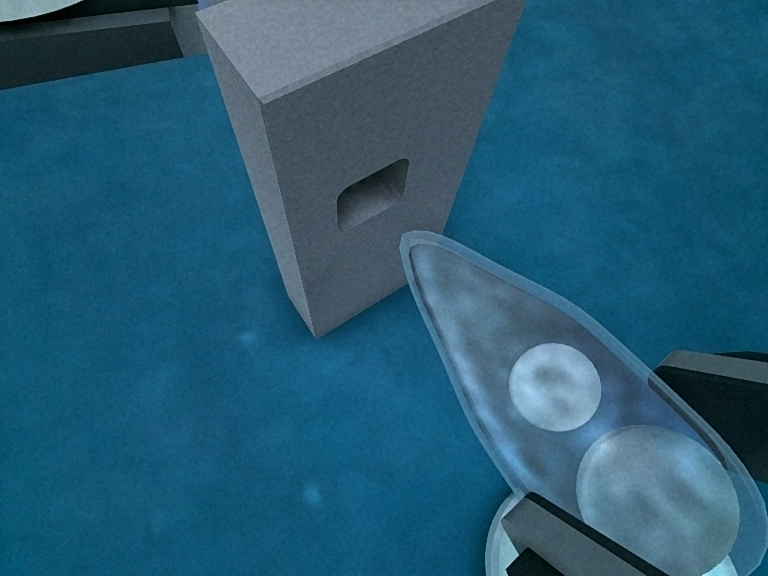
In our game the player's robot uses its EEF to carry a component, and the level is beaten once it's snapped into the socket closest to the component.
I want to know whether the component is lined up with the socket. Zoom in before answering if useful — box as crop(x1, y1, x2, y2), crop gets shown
crop(220, 50, 640, 470)
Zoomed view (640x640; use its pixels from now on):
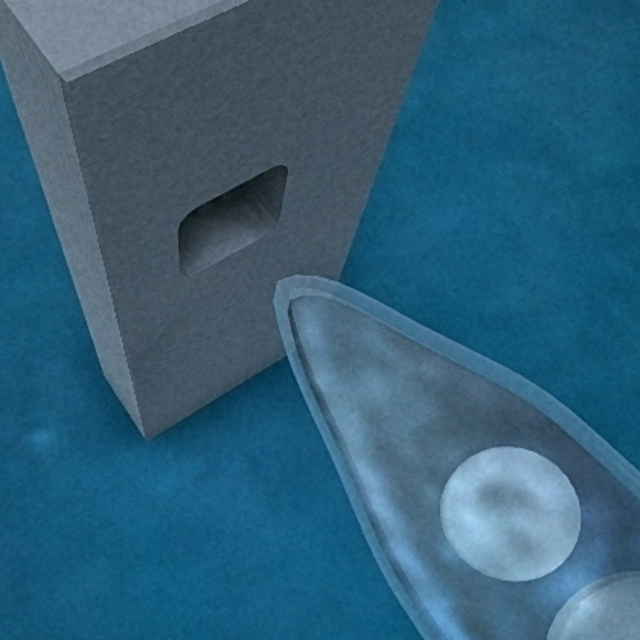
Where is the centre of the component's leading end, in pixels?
x=285, y=289
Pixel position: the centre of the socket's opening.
x=232, y=223
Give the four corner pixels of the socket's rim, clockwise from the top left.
x=176, y=217, x=290, y=157, x=278, y=228, x=180, y=282
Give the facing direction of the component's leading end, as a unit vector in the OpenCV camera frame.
[-0.61, -0.73, 0.29]
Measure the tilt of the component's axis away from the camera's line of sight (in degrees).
71 degrees
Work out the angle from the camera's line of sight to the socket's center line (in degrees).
64 degrees
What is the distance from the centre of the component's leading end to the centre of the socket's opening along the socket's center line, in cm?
1.4 cm
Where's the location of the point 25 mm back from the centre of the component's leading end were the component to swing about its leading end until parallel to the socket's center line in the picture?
x=389, y=424
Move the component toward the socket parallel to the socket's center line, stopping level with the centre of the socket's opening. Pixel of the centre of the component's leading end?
x=233, y=222
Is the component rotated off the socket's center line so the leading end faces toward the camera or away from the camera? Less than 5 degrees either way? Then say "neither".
neither
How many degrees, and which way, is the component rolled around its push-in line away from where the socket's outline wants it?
19° counterclockwise.
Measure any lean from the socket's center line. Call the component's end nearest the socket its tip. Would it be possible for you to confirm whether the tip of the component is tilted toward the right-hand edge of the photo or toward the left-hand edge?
It is tilted toward the left-hand edge.
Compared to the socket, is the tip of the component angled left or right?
Left.
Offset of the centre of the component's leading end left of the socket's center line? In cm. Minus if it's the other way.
0.0
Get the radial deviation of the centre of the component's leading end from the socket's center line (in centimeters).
0.0 cm
